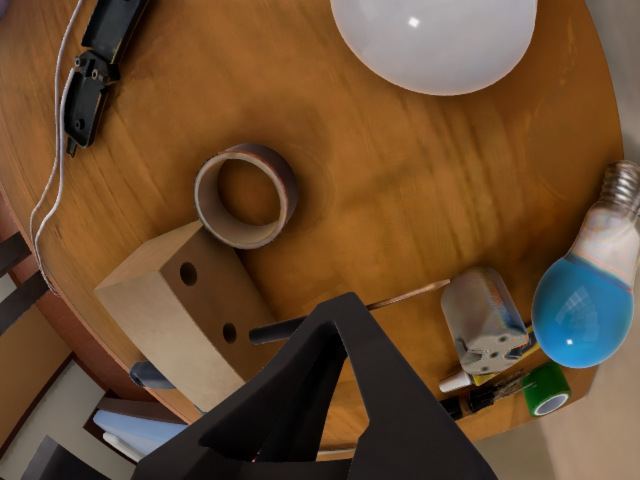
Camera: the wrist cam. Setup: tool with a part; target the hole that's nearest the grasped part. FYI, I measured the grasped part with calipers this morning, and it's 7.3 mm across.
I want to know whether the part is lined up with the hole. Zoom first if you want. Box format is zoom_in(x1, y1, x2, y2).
zoom_in(210, 290, 330, 410)
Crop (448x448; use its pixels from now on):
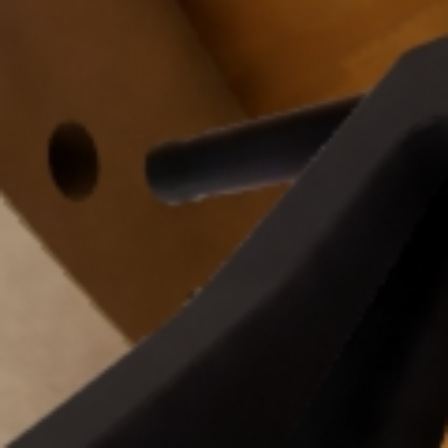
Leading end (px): (164, 173)
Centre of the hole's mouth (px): (74, 161)
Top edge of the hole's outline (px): (69, 120)
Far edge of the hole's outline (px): (98, 158)
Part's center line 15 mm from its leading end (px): (264, 151)
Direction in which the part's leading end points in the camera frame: [-0.82, 0.35, 0.44]
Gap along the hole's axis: 14.1 mm
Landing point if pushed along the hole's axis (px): (67, 182)

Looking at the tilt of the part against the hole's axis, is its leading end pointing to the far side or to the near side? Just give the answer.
Far side

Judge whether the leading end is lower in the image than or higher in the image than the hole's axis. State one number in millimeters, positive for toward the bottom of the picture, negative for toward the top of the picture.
2.6

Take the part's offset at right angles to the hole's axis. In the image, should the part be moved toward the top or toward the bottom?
Top
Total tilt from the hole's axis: 12 degrees
